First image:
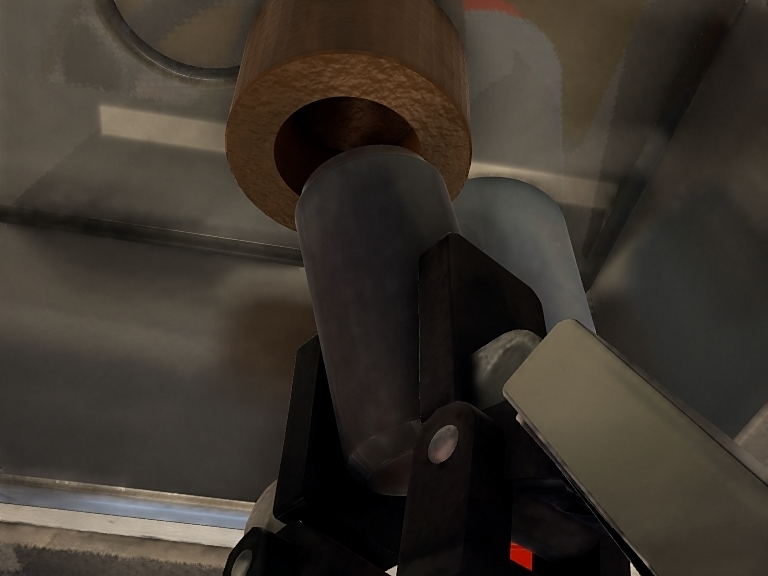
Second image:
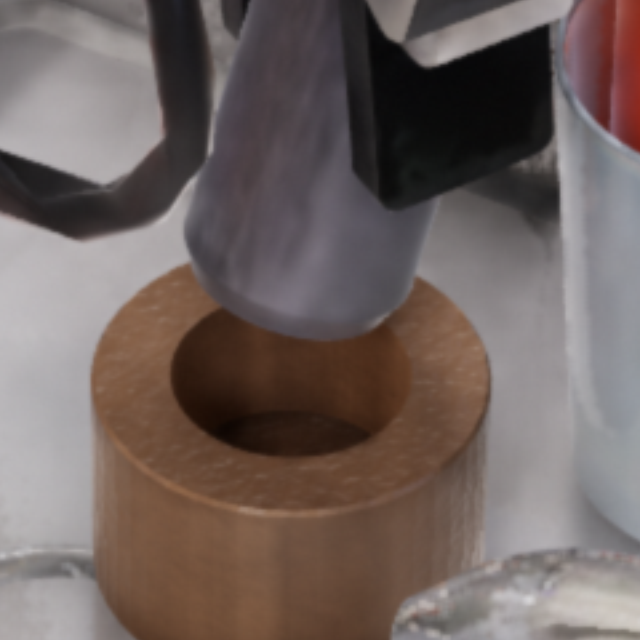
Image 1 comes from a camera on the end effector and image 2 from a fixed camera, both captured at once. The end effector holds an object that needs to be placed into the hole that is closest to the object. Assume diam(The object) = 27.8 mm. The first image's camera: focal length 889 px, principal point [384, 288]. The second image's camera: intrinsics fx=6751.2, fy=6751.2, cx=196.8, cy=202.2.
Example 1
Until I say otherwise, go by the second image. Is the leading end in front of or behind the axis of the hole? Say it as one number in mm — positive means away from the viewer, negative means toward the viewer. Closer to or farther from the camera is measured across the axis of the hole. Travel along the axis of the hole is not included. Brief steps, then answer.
The second image: leading end at [288, 282], hole at [291, 374]
The first image: leading end at [366, 188], hole at [348, 158]
Let g be the gap along the axis, d the offset away from the second image's camera, and s the offset to the right in the second image
s ≈ -0.5 mm
In the second image it looks 10.7 mm out along the axis: 0.73 g + 0.68 d = 10.7
In the first image it looks 3.8 mm across the axis (right is positive): 0.91 d + 0.41 s = 3.8
Solving: g = 10.6 mm, d = 4.4 mm
So: +4.4

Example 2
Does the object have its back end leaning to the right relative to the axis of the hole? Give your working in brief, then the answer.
Leading end at [288, 282]
20 mm back along its center line: [333, 140]
If it were straight, that would be at [290, 154]
The difference has a component of 42.3 px to the right
At about 8.65 px/mm, that's 42.3 / 8.65 = 4.9 mm
Its back end leans asin(4.9 / 20) = 14° that way, so its leading end points to the left
So: Yes

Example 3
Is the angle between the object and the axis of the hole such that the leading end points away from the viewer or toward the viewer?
Toward
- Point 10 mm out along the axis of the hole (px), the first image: [345, 193]
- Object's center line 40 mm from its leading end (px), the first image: [417, 383]
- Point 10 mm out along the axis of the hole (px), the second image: [292, 311]
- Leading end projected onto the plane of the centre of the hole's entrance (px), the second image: [287, 349]
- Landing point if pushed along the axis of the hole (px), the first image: [368, 151]

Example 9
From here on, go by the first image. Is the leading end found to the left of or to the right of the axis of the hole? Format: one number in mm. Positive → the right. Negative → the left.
+3.8
